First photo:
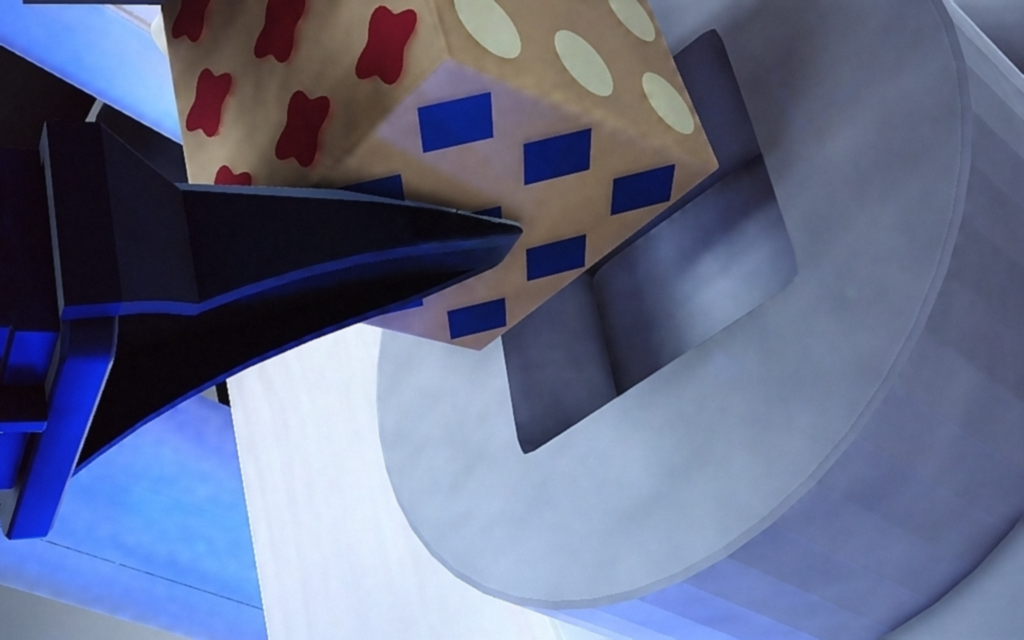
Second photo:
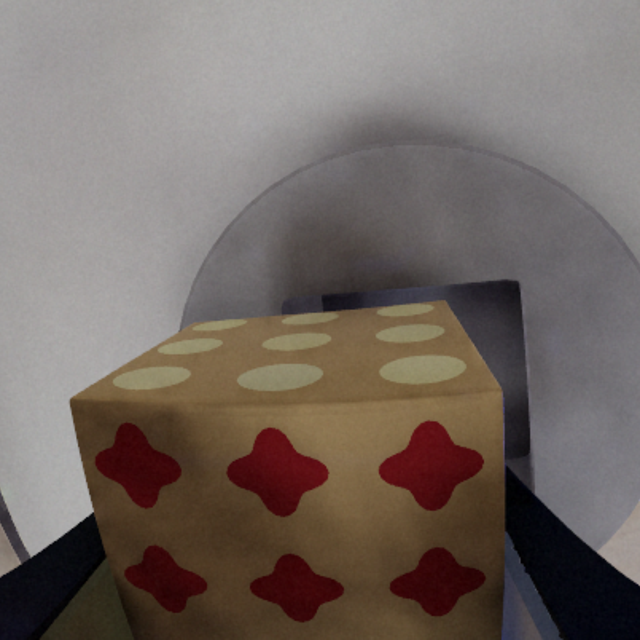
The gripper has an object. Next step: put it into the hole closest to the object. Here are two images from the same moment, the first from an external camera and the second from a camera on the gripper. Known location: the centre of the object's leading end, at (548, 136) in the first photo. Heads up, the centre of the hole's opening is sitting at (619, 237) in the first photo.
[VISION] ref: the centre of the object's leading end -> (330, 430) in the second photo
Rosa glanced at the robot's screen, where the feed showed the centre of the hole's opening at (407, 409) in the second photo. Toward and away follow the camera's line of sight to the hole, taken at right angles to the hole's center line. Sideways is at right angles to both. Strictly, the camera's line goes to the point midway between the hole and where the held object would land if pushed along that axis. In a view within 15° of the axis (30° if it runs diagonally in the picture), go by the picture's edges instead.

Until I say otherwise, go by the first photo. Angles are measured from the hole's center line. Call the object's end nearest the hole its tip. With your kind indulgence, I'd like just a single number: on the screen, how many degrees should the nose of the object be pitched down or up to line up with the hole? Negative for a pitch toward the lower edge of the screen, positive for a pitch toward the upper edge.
-9°
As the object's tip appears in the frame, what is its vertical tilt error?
Tip tilted up
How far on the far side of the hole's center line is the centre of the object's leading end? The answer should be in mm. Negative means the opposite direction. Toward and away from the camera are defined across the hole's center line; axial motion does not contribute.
+12.9
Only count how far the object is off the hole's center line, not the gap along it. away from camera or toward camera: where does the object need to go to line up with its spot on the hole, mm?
toward camera, 12.9 mm
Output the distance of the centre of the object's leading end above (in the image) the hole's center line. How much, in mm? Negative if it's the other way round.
+7.9
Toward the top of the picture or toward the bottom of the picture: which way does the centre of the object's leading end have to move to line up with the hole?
down
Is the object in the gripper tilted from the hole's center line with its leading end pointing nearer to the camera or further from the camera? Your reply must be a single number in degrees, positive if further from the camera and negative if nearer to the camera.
+9
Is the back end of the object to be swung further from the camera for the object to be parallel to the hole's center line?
yes
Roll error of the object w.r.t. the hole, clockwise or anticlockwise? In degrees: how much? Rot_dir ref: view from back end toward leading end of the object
clockwise, 1°
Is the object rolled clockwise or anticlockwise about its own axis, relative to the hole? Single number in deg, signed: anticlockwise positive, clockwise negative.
-1
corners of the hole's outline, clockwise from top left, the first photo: (480, 209), (715, 20), (806, 273), (520, 461)
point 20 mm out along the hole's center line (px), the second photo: (392, 439)
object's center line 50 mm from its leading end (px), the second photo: (302, 560)
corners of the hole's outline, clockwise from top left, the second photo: (277, 297), (521, 275), (536, 508), (307, 512)
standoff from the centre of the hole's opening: 15.4 mm
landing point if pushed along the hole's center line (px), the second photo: (348, 409)
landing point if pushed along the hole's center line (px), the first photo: (606, 175)
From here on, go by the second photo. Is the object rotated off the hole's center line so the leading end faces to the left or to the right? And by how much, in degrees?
left, 12°
